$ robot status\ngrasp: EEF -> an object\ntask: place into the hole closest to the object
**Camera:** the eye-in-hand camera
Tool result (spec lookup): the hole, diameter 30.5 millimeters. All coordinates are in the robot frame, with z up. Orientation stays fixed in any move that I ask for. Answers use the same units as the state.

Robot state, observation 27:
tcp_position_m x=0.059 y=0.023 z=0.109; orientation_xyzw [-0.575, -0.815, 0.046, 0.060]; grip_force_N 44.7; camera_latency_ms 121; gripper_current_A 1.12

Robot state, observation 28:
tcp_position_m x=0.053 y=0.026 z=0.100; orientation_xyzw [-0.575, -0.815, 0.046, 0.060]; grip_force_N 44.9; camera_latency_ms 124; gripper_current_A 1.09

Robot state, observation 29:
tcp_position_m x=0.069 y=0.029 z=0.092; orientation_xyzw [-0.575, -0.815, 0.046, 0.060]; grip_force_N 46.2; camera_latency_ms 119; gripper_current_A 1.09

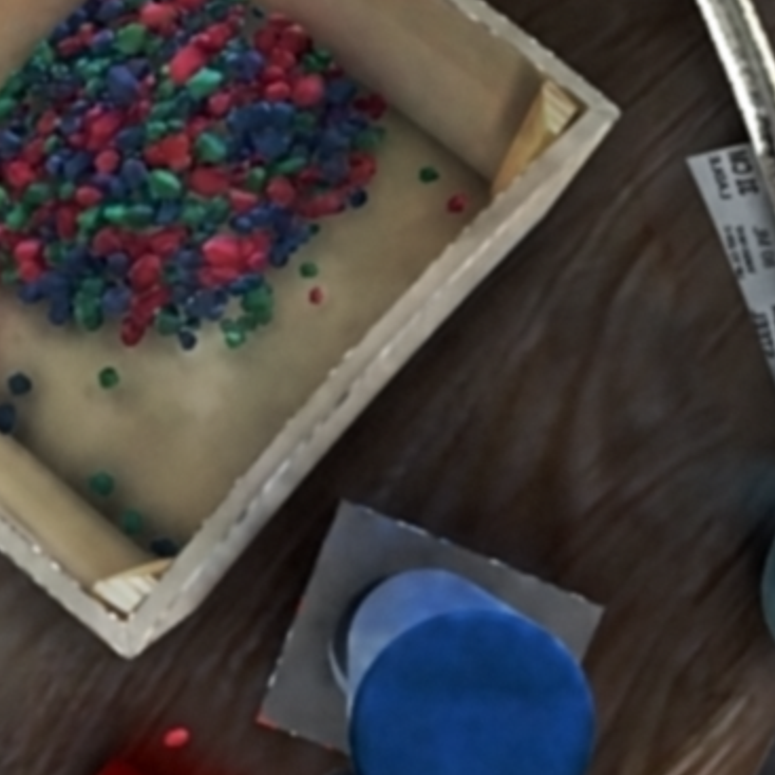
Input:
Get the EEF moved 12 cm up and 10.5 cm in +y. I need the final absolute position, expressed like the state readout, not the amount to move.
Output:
x=0.069 y=0.134 z=0.212
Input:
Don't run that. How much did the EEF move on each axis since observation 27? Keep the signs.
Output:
x=0.010 y=0.006 z=-0.017
